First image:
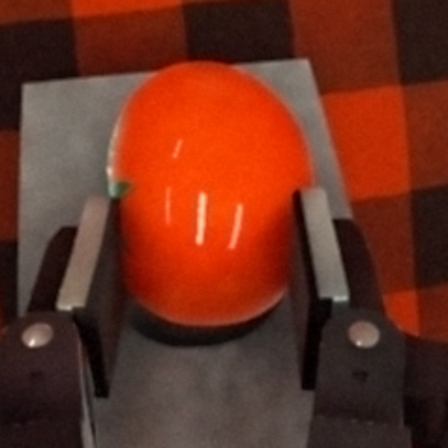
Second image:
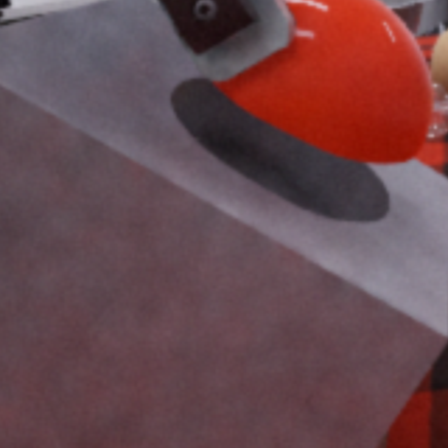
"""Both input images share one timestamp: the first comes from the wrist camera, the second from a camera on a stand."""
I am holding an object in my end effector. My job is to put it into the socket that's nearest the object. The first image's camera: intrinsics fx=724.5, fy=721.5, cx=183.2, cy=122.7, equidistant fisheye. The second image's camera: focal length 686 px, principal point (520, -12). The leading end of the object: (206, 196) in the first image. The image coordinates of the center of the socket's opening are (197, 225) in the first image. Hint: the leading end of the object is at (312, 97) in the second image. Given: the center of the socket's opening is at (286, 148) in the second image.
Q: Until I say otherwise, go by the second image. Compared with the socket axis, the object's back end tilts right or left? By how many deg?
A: Left, 4°
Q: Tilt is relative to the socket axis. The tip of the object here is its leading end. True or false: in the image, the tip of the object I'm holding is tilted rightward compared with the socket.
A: True
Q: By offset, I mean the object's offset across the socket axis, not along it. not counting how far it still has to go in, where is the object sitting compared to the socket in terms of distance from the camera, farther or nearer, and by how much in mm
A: nearer, 1.8 mm
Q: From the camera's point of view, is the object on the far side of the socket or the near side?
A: The near side
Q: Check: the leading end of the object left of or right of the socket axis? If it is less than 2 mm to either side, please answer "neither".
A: neither
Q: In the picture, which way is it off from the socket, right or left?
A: left
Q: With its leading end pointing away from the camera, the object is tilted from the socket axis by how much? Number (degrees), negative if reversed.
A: +7
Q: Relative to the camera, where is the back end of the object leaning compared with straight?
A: Toward the camera
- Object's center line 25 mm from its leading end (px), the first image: (225, 136)
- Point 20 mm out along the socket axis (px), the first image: (198, 181)
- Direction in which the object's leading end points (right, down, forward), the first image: [-0.12, 0.55, 0.82]
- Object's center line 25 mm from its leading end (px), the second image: (358, 14)
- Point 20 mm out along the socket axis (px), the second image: (328, 84)
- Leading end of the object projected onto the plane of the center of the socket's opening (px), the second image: (279, 148)
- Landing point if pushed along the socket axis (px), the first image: (205, 230)
